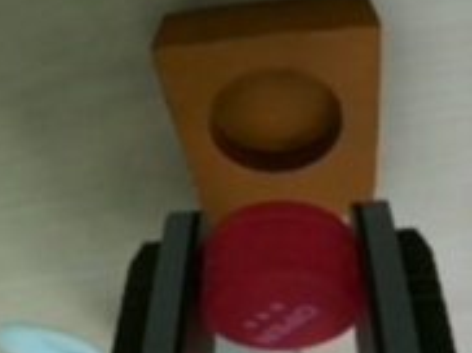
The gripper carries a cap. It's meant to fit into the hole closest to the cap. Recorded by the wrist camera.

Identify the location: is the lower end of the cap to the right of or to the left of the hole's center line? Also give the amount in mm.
0.4 mm right
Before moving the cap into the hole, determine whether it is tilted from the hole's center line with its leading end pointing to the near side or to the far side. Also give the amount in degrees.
1° to the far side
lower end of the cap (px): (280, 251)
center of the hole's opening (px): (275, 124)
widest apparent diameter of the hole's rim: 136 px
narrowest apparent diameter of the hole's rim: 105 px
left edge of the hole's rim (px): (207, 126)
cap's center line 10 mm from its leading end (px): (280, 295)
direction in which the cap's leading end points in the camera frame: [0.00, -0.74, 0.67]
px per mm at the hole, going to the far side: 3.0
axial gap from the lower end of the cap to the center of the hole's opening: 41.5 mm
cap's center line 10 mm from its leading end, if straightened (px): (281, 296)
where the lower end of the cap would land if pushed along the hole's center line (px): (276, 116)
